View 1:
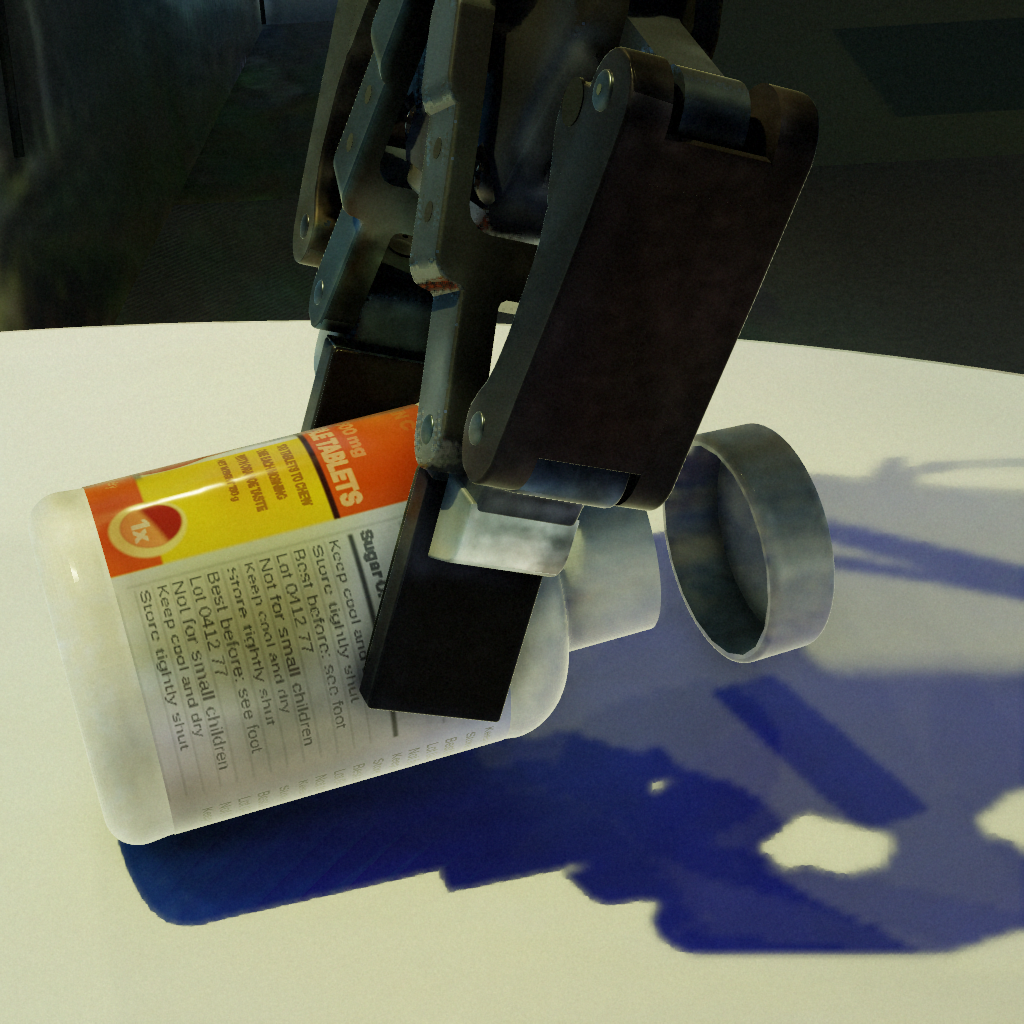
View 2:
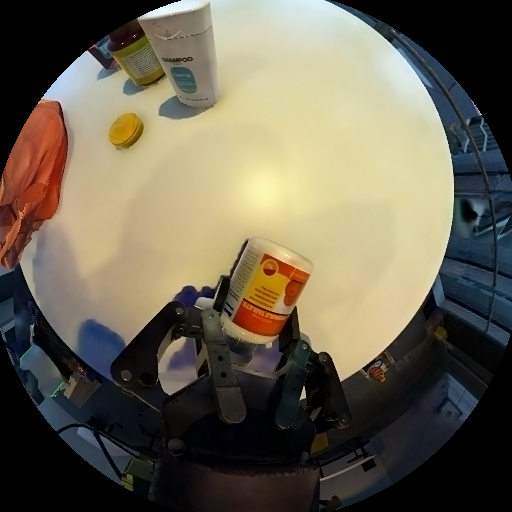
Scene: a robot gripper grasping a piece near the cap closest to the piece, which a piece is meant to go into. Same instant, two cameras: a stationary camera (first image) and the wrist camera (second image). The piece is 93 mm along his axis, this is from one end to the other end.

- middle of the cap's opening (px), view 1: (714, 550)
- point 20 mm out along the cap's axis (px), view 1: (608, 577)
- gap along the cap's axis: 18.1 mm

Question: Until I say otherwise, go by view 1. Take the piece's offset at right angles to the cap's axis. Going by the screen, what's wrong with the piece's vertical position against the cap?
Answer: It's high
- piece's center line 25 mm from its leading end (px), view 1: (478, 566)
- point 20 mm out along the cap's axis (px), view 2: (239, 335)
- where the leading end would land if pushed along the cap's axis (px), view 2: (231, 356)
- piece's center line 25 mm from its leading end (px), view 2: (248, 320)
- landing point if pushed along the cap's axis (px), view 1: (718, 503)
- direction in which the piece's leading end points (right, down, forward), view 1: [0.95, -0.25, 0.21]
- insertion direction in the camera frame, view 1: [0.92, -0.22, 0.34]
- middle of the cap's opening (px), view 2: (233, 350)
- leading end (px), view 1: (621, 527)
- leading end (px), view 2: (236, 342)

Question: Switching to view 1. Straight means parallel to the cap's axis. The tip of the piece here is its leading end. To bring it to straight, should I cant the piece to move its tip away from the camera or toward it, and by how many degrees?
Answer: Tip away from the camera, 8°

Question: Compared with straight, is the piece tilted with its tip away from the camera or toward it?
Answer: It's tilted with its tip toward the camera.

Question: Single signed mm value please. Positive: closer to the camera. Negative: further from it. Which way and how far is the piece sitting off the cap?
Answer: 6.2

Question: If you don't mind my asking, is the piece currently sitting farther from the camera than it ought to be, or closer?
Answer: closer

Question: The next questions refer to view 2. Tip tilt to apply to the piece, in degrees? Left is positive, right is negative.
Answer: -5°

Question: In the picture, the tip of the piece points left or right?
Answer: left

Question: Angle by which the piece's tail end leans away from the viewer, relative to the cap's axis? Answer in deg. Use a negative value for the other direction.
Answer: 6

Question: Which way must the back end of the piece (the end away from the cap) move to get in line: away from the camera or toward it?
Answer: Toward it
